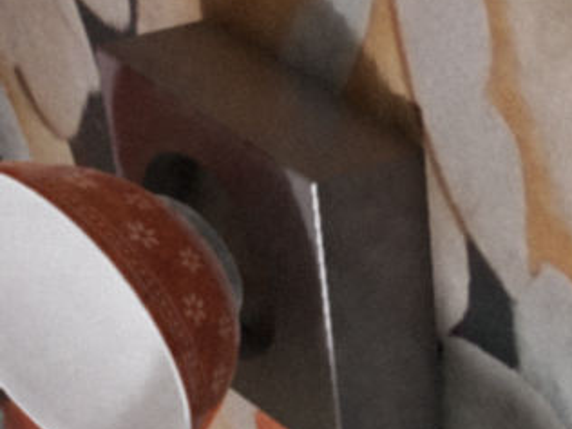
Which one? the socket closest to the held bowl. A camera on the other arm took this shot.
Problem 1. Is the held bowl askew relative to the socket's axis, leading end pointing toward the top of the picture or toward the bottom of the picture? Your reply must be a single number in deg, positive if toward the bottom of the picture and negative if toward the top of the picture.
-9
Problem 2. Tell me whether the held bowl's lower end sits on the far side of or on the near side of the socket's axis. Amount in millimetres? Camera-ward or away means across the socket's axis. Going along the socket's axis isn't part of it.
near side, 3.7 mm
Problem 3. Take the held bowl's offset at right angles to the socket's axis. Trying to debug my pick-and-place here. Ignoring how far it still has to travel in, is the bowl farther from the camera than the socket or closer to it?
Closer
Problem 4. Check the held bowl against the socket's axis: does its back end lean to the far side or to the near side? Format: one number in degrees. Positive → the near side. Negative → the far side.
5
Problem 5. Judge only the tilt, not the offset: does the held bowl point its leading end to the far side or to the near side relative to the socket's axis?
far side
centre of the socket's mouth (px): (207, 258)
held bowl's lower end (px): (190, 257)
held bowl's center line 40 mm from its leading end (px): (79, 316)
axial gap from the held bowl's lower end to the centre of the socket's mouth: 6.4 mm
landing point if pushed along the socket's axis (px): (209, 251)
